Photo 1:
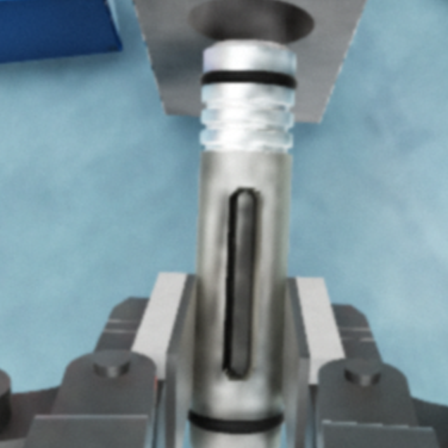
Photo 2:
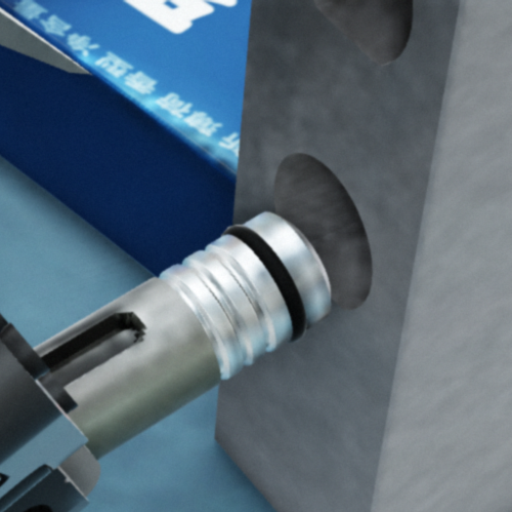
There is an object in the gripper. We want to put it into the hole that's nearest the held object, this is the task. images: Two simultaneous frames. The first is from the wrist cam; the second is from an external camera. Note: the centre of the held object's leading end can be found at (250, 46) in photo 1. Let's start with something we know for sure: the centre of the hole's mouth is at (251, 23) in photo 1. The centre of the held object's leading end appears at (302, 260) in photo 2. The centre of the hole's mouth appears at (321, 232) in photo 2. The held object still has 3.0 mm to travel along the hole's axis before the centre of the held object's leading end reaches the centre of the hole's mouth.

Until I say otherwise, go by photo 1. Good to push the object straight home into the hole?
Not yet. Tilt the object's tail end 11° closer to the camera, pivoting on its leading end. Move the object 4 mm closer to the camera. Then slide it straight in.
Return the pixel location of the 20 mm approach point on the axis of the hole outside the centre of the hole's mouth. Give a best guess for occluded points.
(245, 127)
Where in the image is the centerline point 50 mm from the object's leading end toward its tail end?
(239, 311)
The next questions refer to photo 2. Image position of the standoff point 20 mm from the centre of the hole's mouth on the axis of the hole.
(203, 283)
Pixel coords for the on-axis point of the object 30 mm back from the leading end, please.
(125, 368)
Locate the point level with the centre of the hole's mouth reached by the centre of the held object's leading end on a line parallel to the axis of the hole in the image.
(319, 252)
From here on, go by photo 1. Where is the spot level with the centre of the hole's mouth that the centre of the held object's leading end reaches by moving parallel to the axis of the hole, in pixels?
(251, 31)
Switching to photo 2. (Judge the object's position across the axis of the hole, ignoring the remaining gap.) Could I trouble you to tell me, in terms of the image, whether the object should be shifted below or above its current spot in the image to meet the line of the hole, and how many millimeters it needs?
Above, 3 mm
